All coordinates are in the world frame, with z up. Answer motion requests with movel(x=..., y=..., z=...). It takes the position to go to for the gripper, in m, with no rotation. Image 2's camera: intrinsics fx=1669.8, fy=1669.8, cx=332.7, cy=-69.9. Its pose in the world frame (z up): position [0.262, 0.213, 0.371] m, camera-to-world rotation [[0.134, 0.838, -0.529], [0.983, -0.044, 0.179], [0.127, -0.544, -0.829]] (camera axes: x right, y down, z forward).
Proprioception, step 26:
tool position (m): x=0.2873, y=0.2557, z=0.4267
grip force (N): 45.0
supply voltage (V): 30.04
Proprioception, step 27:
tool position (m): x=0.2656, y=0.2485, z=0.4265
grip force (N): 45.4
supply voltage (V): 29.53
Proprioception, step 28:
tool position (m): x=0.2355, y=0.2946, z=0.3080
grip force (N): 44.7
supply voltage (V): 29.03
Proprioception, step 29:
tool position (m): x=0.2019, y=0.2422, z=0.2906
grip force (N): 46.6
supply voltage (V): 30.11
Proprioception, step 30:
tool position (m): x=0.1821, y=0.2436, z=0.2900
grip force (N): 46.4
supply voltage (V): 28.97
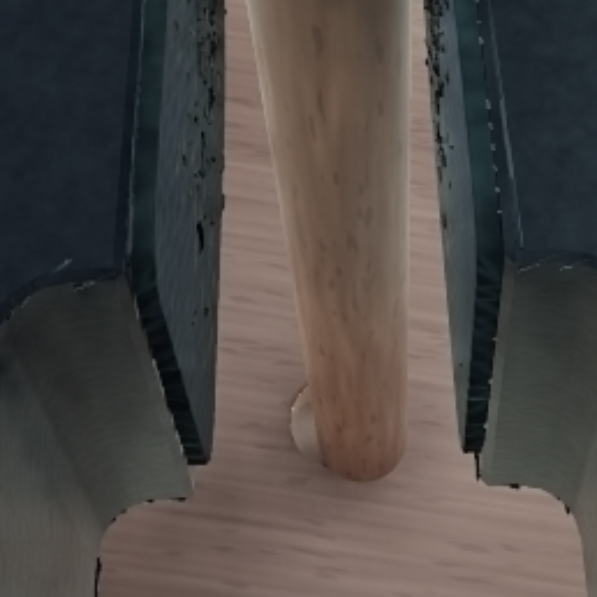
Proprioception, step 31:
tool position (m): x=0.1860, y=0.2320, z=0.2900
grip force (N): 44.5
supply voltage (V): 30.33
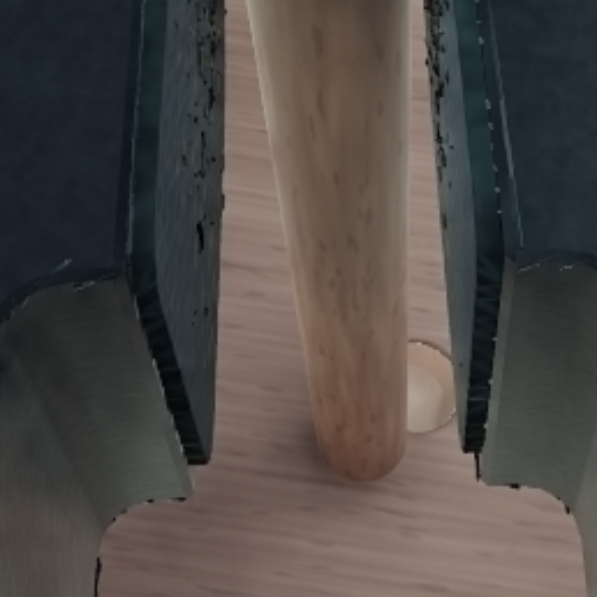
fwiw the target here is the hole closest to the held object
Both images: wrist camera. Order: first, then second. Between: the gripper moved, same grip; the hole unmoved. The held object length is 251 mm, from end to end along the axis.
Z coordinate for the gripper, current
0.2900

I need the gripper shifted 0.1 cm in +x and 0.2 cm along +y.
movel(x=0.1870, y=0.2340, z=0.2900)
